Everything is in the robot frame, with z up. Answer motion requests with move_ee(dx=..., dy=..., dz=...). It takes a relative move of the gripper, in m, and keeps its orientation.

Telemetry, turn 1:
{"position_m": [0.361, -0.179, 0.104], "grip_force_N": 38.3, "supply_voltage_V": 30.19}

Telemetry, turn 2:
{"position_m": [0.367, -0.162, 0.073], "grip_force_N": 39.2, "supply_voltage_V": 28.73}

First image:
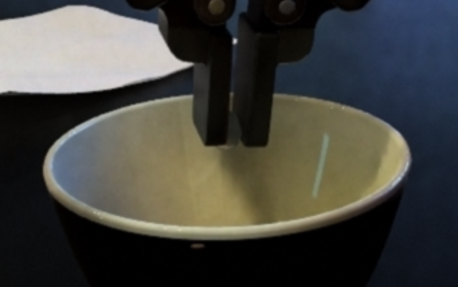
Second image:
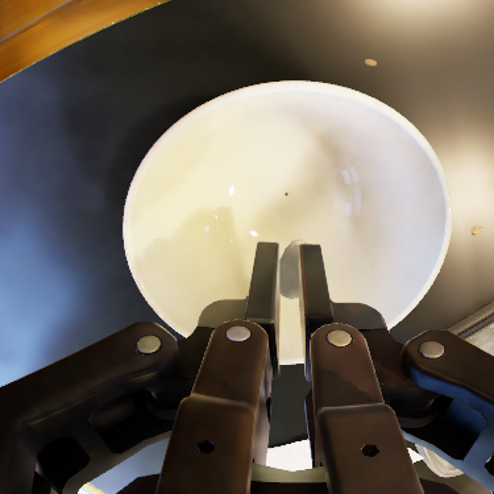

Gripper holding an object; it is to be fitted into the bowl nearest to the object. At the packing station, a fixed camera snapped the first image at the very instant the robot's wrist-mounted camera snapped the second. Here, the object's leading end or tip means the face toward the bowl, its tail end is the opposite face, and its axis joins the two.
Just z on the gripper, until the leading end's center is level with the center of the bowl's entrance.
move_ee(dx=0.000, dy=0.000, dz=-0.006)
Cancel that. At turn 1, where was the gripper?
[0.361, -0.179, 0.104]
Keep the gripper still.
move_ee(dx=0.000, dy=0.000, dz=0.000)
